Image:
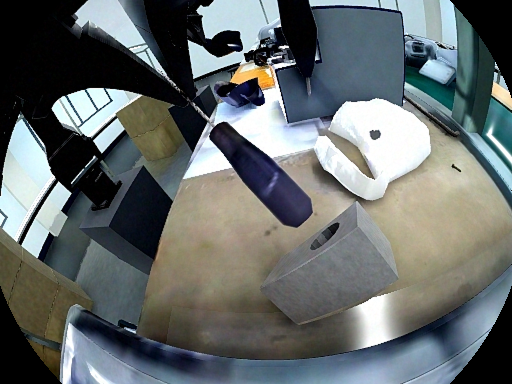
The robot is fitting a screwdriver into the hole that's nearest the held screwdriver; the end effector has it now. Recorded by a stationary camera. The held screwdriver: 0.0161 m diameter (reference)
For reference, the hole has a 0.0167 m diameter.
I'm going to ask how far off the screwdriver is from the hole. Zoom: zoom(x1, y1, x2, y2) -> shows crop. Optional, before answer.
zoom(210, 110, 380, 280)
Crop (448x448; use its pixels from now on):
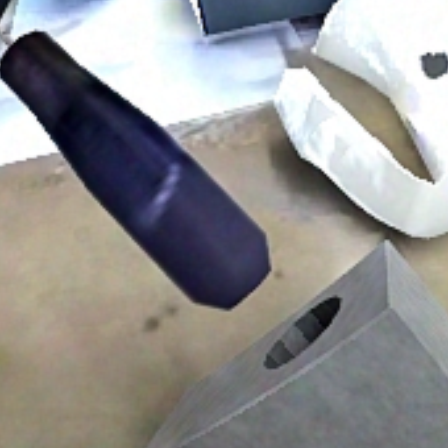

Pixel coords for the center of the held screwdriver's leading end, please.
[249, 290]

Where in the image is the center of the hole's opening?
[302, 332]

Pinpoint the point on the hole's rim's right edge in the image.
[339, 296]

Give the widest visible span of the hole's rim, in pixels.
103

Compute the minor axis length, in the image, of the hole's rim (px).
27

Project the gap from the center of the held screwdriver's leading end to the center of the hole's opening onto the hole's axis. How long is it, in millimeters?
11.1 mm

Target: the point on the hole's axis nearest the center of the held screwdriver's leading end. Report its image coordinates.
[256, 282]

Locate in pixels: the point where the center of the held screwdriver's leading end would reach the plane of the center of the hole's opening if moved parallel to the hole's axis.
[294, 340]

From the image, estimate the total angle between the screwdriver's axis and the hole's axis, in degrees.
1.8
